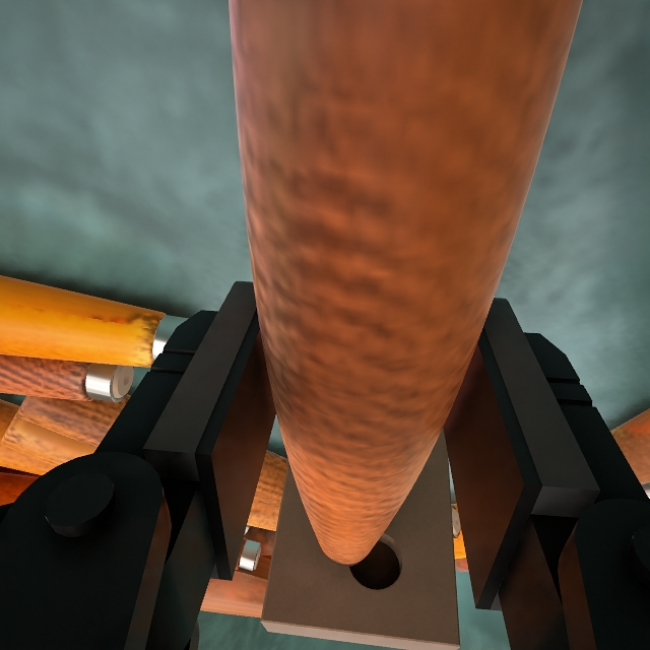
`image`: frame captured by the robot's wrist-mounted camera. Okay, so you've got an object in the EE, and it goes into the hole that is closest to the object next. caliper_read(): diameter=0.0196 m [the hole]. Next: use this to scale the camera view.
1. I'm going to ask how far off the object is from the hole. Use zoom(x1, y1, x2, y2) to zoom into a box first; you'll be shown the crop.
zoom(250, 430, 450, 630)
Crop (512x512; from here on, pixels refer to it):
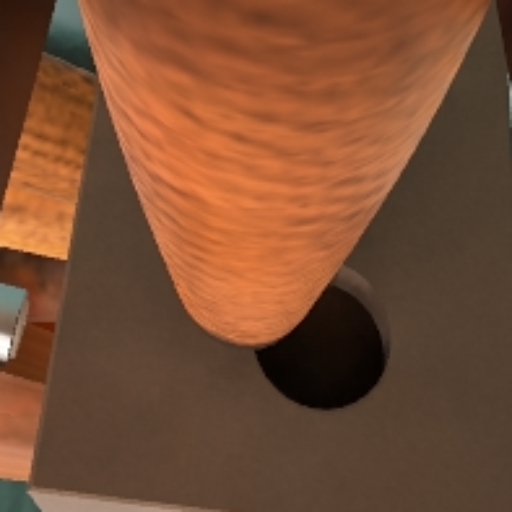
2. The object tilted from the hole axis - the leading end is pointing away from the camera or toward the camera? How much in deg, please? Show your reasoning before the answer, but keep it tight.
If it were straight, the object would be seen about 16° from end-on
It's seen about 12° from end-on
Its rear end leans 16 - 12 = 4° toward the camera, so its leading end points away from the camera
=> Away, 4°
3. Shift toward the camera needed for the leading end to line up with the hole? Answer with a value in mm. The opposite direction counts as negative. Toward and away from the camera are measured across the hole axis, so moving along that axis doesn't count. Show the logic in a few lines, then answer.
Leading end at (244, 284), hole at (321, 331)
Gap along the axis ≈ 3.5 mm
Pushed straight in, it lands at (244, 291)
Its miss has a component of 27.5 px away from the camera
Scale that way ≈ 7.47 px/mm
Offset = 27.5 / 7.47 = 3.7 mm
=> +3.7
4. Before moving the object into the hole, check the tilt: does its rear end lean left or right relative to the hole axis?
Right
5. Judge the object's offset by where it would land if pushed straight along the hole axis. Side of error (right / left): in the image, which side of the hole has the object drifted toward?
Left
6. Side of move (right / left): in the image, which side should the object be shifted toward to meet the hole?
Right
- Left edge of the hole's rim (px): (251, 320)
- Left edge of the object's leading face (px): (185, 274)
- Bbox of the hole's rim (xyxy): [251, 259, 391, 409]
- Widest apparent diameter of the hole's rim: 152 px
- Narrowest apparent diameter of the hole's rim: 137 px
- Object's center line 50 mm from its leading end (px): (255, 177)
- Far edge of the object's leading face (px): (252, 222)
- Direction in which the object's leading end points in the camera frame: [0.01, 0.60, 0.80]
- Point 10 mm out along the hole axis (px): (324, 311)
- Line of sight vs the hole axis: 15°
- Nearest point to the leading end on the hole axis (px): (322, 324)
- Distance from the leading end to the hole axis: 11.9 mm
